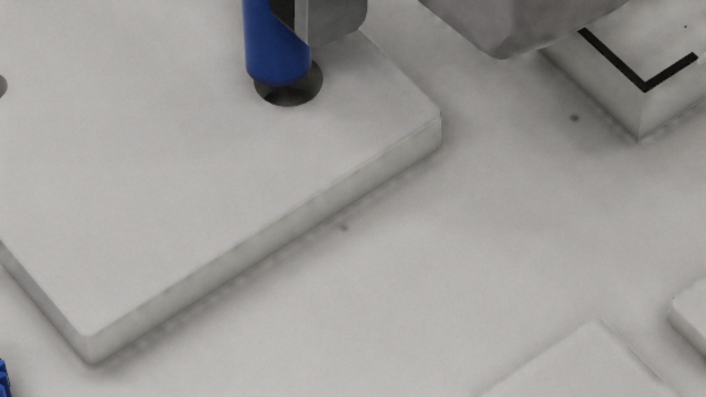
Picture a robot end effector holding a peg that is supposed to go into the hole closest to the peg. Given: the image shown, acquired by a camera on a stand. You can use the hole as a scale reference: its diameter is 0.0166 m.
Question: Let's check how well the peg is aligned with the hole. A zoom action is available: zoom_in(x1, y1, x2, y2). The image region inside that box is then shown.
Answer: zoom_in(190, 20, 330, 160)
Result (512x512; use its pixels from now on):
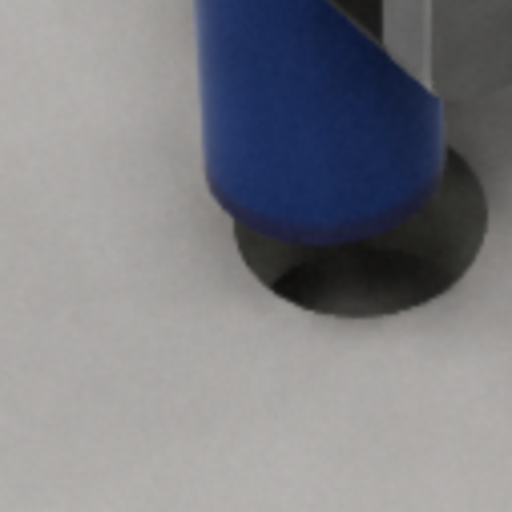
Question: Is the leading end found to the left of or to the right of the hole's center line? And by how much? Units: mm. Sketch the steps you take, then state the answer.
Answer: Leading end at [324, 165], hole at [360, 217]
Gap along the axis ≈ 2.9 mm
Pushed straight in, it lands at [326, 192]
Its miss has a component of 33.2 px to the left
Scale that way ≈ 14.91 px/mm
Offset = 33.2 / 14.91 = 2.2 mm
Final answer: left, 2.2 mm
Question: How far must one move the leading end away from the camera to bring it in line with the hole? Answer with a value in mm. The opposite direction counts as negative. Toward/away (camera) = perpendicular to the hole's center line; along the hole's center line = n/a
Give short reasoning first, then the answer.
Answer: Leading end at [324, 165], hole at [360, 217]
Gap along the axis ≈ 2.9 mm
Pushed straight in, it lands at [326, 192]
Its miss has a component of 26.5 px further from the camera
Scale that way ≈ 11.63 px/mm
Offset = 26.5 / 11.63 = 2.3 mm
Final answer: -2.3
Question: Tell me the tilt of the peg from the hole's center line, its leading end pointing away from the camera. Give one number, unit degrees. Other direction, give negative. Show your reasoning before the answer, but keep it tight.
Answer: Leading end at [324, 165]
10 mm back along its center line: [318, 56]
If it were straight, that would be at [319, 70]
The difference has a component of 14.7 px further from the camera
At about 11.68 px/mm, that's 14.7 / 11.68 = 1.3 mm
Its upper end leans asin(1.3 / 10) = 7° that way, so its leading end points nearer to the camera
Final answer: -7
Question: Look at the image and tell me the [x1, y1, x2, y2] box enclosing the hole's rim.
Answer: [236, 121, 486, 315]
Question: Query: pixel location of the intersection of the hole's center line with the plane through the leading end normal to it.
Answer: [359, 190]
